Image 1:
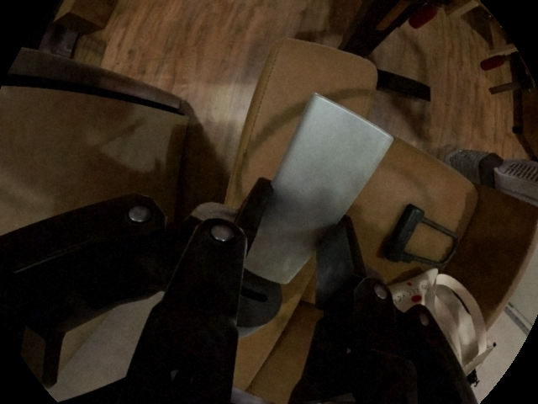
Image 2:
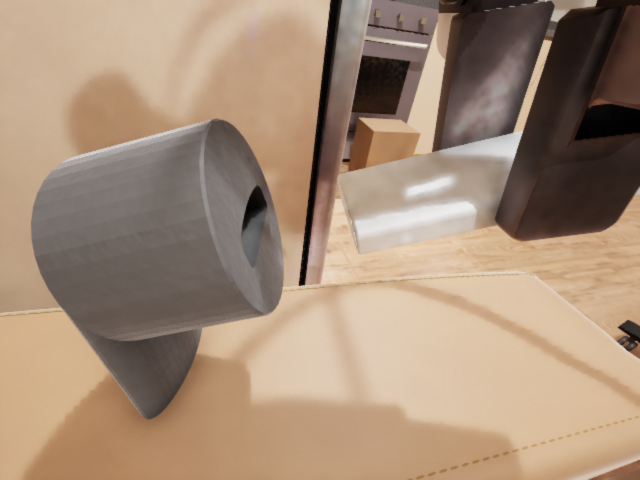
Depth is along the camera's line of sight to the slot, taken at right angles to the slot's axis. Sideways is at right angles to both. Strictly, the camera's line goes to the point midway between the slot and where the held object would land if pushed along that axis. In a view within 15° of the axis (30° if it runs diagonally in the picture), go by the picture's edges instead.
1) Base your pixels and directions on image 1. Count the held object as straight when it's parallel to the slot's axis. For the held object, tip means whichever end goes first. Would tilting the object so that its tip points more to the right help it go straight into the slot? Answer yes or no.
no

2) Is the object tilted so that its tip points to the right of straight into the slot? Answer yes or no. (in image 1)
yes

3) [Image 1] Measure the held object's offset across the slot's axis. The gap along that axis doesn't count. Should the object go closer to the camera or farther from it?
Closer

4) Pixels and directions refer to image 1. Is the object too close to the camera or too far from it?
Too far

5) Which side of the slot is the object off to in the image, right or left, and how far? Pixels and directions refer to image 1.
Right, 2.2 mm
